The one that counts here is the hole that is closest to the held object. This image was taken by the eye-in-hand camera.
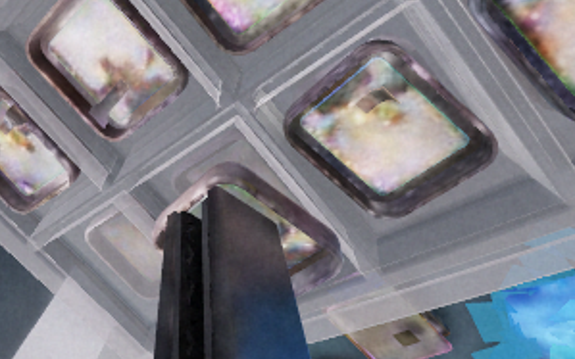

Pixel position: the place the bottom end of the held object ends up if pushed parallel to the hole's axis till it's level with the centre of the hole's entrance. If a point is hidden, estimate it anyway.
(246,217)
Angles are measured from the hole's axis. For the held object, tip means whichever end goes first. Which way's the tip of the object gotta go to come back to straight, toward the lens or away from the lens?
Away
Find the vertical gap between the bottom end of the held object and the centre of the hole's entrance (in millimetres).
5.4
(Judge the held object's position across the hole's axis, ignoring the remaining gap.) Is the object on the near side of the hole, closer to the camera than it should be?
Yes
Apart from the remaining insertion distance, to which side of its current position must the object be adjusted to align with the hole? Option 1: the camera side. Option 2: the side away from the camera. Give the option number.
2
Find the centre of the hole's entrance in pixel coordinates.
(237,234)
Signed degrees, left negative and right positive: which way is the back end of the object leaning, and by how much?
+5°
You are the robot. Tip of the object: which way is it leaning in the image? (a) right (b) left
b
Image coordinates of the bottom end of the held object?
(244,229)
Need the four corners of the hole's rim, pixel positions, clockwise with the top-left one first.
(121,194), (234,122), (366,279), (240,322)
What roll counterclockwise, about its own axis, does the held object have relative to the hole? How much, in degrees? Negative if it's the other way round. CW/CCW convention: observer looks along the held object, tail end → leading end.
+11
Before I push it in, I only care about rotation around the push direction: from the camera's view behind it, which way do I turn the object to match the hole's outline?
Clockwise
